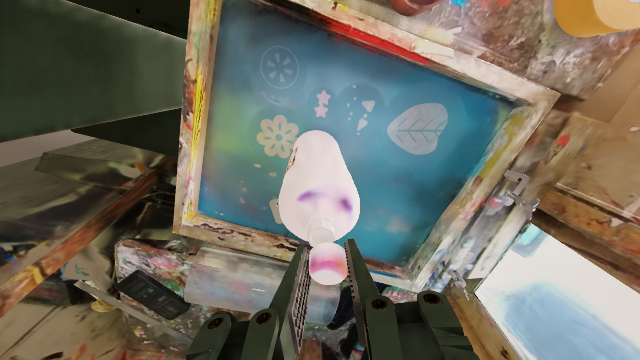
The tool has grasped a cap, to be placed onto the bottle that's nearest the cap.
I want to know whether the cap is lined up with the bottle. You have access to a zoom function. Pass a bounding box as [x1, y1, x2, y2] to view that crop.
[270, 210, 370, 310]
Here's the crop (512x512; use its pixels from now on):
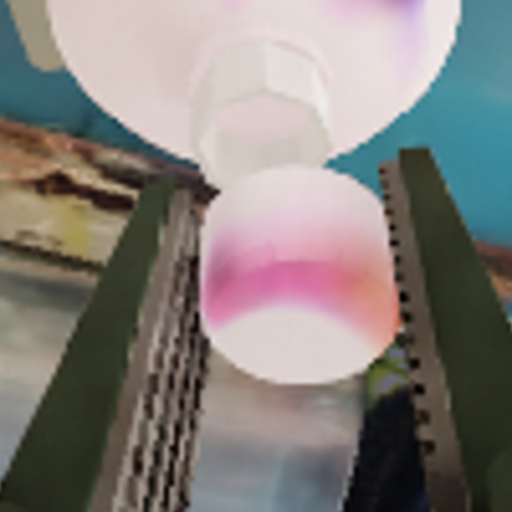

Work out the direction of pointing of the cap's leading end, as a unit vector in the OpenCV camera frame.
[-0.01, -0.44, 0.90]

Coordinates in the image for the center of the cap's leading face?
[296, 235]

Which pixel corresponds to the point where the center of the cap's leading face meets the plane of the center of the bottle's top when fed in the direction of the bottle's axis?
[291, 168]

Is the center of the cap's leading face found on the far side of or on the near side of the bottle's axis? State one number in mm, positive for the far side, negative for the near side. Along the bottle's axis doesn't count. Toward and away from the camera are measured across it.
4.7

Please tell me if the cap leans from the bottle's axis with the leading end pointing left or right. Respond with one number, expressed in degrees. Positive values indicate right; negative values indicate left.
0

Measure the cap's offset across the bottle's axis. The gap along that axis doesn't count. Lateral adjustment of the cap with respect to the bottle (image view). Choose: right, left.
Left

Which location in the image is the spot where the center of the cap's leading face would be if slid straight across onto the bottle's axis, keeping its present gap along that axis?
[263, 212]

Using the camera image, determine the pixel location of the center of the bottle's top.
[261, 146]

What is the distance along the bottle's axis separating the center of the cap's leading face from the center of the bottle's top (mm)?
14.5
